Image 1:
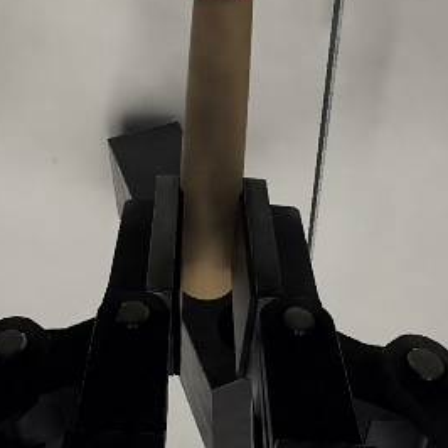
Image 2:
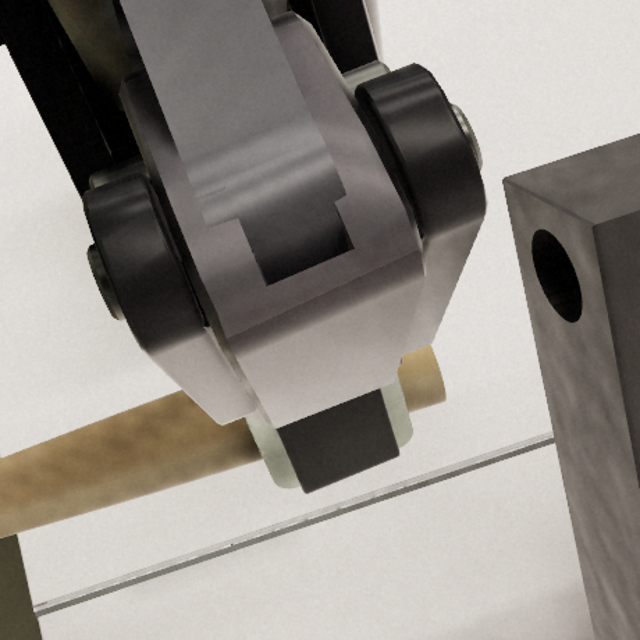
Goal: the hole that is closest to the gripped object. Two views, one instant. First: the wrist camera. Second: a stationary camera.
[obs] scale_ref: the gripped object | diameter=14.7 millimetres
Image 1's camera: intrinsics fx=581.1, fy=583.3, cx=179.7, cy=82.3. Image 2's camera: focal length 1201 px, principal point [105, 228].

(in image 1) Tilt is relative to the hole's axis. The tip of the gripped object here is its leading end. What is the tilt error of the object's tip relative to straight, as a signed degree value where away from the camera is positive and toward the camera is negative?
-5.0°
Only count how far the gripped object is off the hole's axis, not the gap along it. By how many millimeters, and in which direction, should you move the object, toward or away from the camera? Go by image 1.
4.5 mm away from the camera
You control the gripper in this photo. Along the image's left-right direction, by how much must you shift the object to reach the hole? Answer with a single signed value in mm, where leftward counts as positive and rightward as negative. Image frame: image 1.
-10.4 mm
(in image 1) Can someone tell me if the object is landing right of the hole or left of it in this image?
It's landing left of it.
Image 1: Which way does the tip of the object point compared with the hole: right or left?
Left
